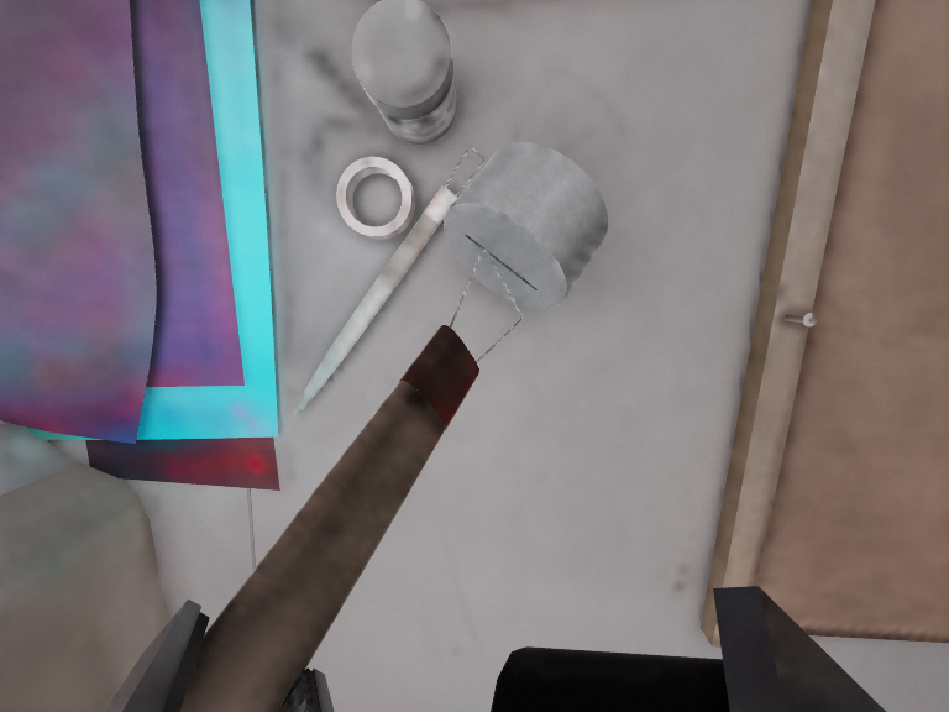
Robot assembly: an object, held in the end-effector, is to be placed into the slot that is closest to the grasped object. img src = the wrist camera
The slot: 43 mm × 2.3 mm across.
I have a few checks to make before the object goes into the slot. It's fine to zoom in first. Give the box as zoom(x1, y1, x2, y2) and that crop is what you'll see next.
zoom(270, 190, 720, 640)
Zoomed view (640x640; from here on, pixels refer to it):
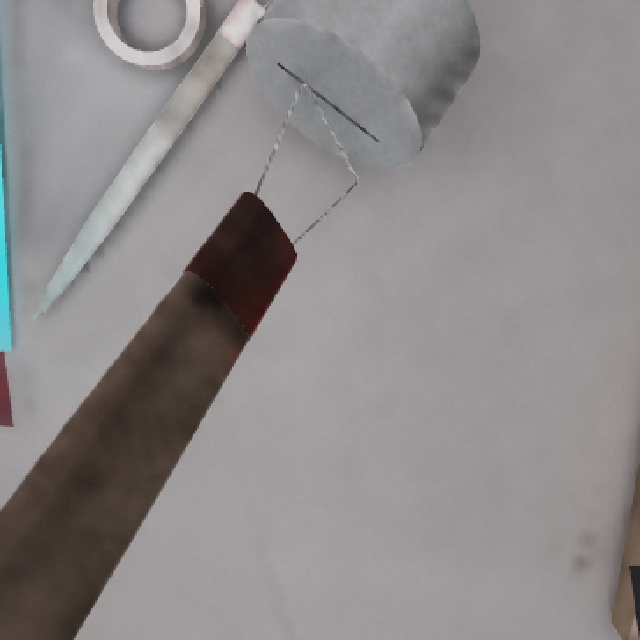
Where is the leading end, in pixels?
[333, 132]
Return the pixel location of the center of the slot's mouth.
[328, 103]
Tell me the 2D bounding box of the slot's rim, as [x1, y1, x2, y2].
[277, 63, 378, 142]
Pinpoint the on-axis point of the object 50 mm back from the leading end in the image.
[266, 231]
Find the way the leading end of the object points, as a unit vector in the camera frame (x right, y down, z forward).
[0.43, -0.68, 0.60]
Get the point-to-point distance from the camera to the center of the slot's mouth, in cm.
19.0 cm
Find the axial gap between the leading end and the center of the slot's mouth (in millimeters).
6 mm
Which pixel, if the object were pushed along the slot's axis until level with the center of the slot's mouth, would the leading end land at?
[343, 119]
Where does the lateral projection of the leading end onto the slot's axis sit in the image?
[318, 116]
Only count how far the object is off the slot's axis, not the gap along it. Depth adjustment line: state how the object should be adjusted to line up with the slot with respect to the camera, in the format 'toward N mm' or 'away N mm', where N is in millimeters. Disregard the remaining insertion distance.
toward 3 mm
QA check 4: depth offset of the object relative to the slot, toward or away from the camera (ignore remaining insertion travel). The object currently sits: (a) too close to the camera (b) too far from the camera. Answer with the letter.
b
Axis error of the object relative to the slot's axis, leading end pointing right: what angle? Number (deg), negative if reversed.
-0.7
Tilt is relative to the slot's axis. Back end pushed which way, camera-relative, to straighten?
Away from the camera.
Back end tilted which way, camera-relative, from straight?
Toward the camera.
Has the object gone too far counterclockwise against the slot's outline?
No
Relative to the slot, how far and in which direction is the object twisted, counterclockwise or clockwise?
It's twisted 30.4° clockwise.
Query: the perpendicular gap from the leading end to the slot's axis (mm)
8 mm
